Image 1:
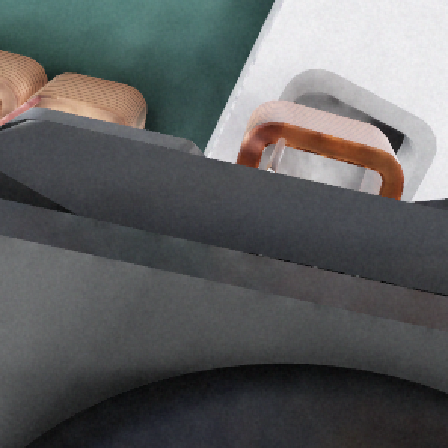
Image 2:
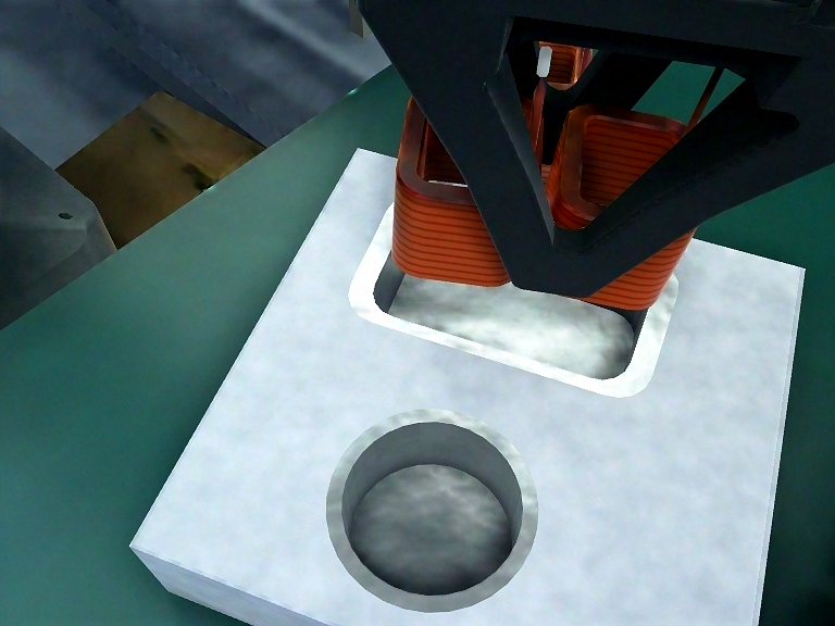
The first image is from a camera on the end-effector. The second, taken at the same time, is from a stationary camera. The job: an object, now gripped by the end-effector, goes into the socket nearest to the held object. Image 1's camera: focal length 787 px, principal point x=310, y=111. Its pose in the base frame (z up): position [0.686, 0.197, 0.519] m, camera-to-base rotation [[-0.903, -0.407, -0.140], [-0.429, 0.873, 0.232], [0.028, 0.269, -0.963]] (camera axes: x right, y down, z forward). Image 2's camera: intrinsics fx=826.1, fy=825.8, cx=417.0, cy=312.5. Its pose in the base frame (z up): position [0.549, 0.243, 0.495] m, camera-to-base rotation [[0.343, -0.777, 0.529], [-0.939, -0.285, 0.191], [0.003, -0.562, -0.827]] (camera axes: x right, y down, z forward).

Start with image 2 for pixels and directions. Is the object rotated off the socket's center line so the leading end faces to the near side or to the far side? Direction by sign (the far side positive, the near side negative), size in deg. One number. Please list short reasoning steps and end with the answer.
Leading end at x=529, y=235
30 mm back along its center line: x=561, y=120
If it were straight, that would be at x=549, y=122
The difference has a component of 4.0 px to the far side
At about 4.07 px/mm, that's 4.0 / 4.07 = 1.0 mm
Its back end leans asin(1.0 / 30) = 2° that way, so its leading end points to the near side
Answer: -2

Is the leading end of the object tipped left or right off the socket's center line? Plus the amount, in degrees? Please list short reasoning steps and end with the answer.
Leading end at x=529, y=235
30 mm back along its center line: x=561, y=120
If it were straight, that would be at x=549, y=122
The difference has a component of 11.3 px right
At about 5.94 px/mm, that's 11.3 / 5.94 = 1.9 mm
Its back end leans asin(1.9 / 30) = 4° that way, so its leading end points left
Answer: 4 deg left

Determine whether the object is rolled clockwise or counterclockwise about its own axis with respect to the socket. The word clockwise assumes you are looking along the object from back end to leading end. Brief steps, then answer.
Across its leading end, its midline runs from x=396, y=215 to x=662, y=255
Matched to the socket, that would run from x=404, y=195 to x=660, y=277
So it's rolled about 13° counterclockwise
Answer: counterclockwise

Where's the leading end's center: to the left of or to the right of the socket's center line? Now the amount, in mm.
1.3 mm right

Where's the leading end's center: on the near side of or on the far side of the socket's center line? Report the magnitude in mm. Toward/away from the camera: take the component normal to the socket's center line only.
3.9 mm to the far side

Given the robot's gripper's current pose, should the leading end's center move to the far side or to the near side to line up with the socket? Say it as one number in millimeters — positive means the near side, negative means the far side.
3.9

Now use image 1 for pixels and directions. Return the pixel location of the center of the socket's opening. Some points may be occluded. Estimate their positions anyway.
x=309, y=218

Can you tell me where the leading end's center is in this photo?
x=295, y=231

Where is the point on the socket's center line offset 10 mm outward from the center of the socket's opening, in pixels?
x=311, y=237

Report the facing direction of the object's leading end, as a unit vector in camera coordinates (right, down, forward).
[-0.02, -0.20, 0.98]

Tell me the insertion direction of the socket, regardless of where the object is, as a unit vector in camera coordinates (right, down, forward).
[-0.03, -0.27, 0.96]

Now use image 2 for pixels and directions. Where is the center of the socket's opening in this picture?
x=513, y=286

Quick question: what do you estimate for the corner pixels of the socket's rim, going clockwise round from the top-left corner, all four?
x=416, y=197, x=659, y=265, x=627, y=389, x=362, y=307

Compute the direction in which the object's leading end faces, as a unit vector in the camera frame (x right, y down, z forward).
[-0.07, 0.58, 0.81]

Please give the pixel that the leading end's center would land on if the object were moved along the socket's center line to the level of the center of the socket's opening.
x=522, y=272

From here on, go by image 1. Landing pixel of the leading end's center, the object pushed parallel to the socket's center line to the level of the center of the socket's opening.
x=294, y=208

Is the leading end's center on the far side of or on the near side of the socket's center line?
near side

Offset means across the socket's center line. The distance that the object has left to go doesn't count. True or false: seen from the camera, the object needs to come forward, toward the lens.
False

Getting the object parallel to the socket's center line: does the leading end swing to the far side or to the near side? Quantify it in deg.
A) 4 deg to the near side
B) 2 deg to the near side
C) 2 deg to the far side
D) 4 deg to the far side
A

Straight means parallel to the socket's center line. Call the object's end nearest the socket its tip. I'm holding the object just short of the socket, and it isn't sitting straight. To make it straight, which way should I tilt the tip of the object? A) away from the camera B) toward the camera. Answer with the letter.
B
